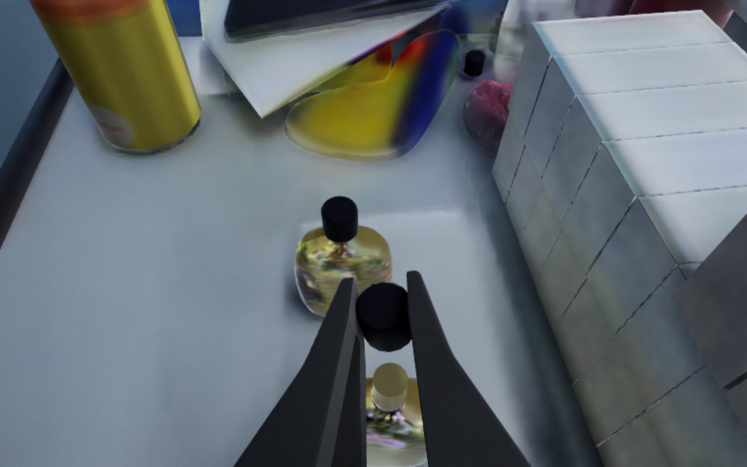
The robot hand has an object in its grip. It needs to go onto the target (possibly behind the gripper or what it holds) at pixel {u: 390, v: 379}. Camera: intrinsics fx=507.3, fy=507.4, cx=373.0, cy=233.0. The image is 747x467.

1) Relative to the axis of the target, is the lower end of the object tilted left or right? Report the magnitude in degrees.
right, 8°
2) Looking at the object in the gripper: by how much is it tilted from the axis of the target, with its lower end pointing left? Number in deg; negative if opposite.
-8
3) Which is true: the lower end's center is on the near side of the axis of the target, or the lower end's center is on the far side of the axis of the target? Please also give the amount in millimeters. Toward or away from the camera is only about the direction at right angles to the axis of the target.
far side, 3.4 mm
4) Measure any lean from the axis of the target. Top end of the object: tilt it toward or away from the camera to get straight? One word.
away
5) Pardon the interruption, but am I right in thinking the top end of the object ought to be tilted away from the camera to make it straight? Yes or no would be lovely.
Yes
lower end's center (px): (389, 327)
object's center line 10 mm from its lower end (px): (384, 311)
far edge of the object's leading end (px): (390, 302)
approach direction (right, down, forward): [0.00, 0.61, 0.79]
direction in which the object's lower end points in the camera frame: [0.15, 0.57, 0.81]
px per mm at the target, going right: 3.1
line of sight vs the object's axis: 25°
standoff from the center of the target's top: 29.5 mm
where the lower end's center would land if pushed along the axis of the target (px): (387, 369)
